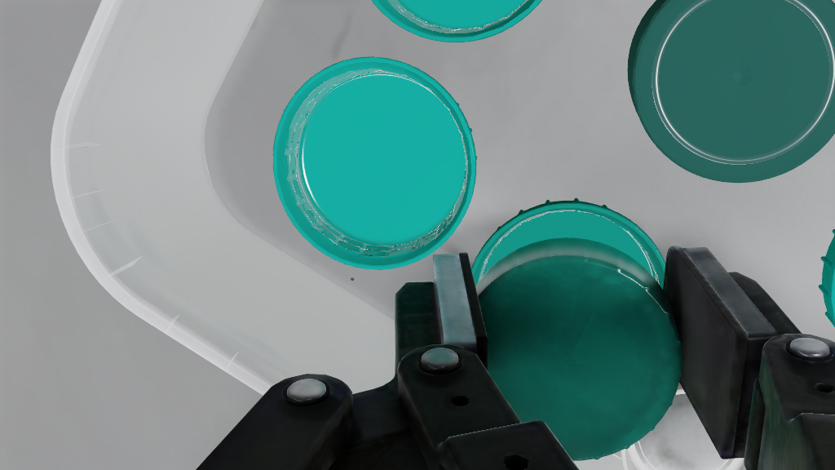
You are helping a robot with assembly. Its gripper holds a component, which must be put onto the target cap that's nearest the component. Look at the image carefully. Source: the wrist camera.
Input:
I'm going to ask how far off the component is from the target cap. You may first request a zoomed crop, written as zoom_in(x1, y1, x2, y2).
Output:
zoom_in(395, 30, 835, 470)
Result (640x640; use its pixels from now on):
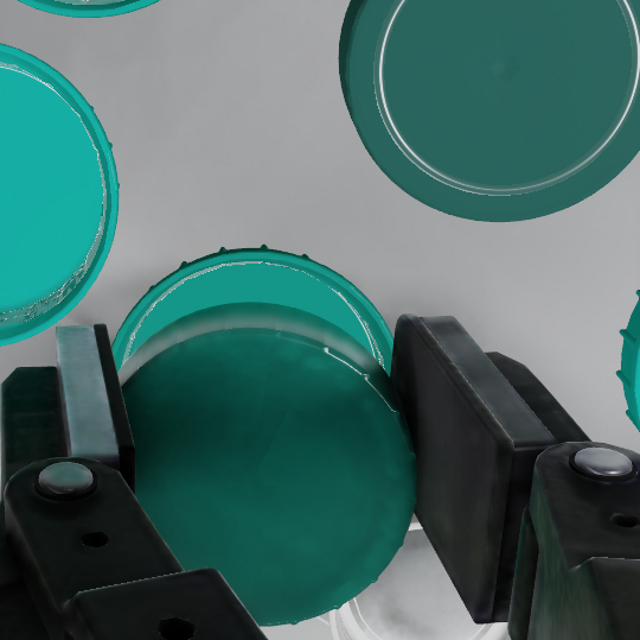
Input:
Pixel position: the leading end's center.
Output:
[250, 452]
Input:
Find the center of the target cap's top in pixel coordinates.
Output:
[249, 399]
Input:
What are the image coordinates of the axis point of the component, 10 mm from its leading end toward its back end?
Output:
[250, 482]
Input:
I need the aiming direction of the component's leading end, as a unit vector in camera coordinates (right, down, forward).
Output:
[0.16, -0.27, 0.95]
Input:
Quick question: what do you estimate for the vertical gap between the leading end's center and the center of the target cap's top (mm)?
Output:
3.4 mm
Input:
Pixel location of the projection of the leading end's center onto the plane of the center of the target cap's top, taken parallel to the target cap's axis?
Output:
[250, 444]
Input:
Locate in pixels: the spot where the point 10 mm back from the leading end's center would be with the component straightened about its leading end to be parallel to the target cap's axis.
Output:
[250, 476]
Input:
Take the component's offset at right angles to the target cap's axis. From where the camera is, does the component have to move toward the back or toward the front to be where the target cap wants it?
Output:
front
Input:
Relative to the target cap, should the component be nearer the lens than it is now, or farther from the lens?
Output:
Nearer
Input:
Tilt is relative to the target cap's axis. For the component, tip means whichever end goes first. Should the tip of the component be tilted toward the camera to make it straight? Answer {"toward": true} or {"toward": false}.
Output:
{"toward": false}
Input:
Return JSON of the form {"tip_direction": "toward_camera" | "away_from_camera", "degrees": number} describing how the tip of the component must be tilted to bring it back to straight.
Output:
{"tip_direction": "away_from_camera", "degrees": 4.8}
